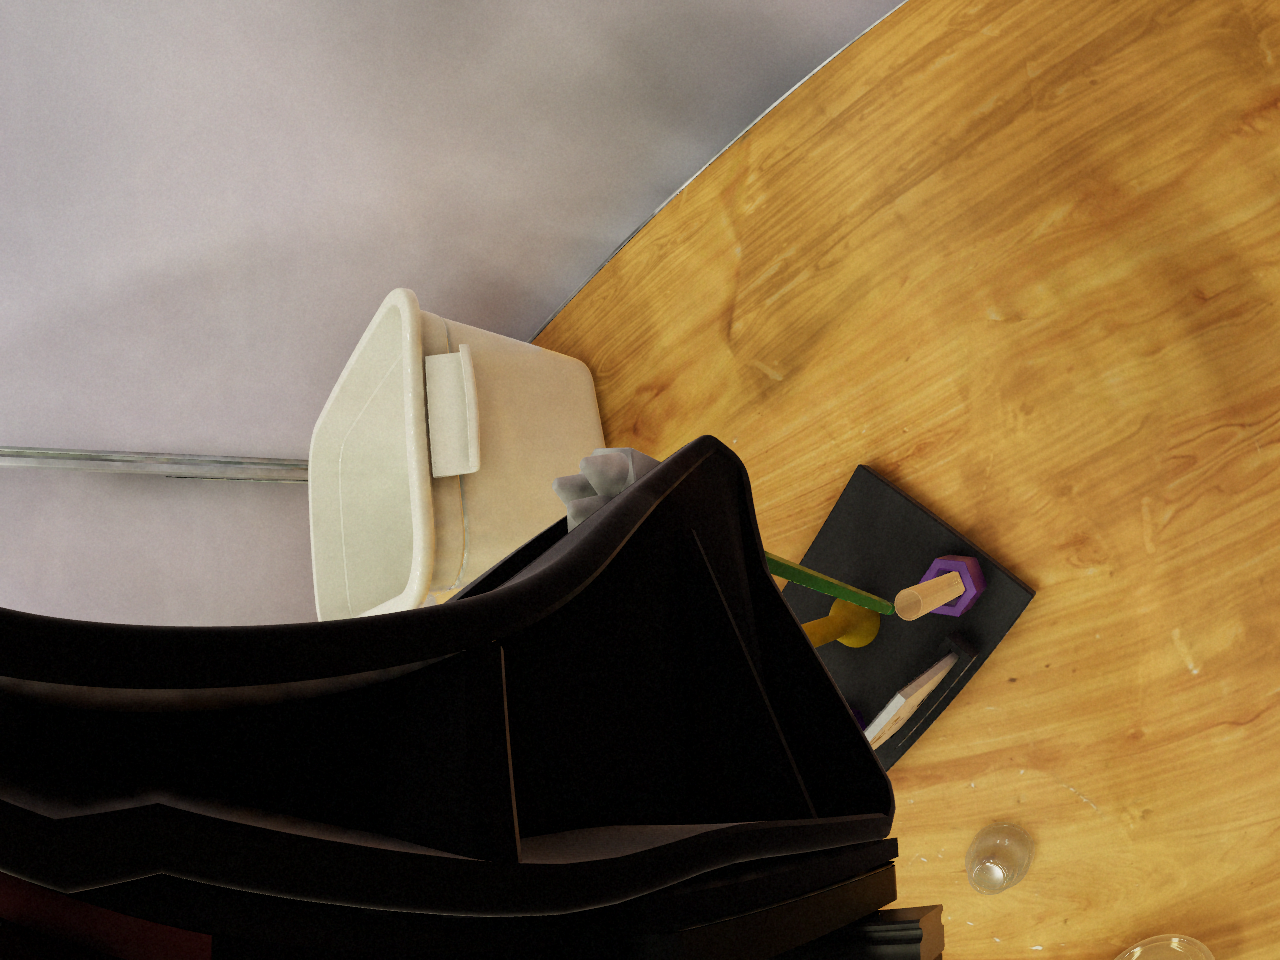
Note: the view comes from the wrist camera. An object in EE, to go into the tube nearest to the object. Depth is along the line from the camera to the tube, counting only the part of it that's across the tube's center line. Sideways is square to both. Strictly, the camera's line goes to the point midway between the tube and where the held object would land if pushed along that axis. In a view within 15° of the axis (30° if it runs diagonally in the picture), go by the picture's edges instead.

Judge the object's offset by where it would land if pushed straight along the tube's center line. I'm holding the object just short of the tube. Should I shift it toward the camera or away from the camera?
I should shift it toward the camera.
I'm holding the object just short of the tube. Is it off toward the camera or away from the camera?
It's off away from the camera.
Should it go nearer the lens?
Yes
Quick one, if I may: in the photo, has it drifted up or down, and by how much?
Up, 0.9 mm
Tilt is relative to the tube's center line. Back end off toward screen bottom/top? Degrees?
Toward screen top, 15°
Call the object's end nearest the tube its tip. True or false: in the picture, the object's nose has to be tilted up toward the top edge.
True
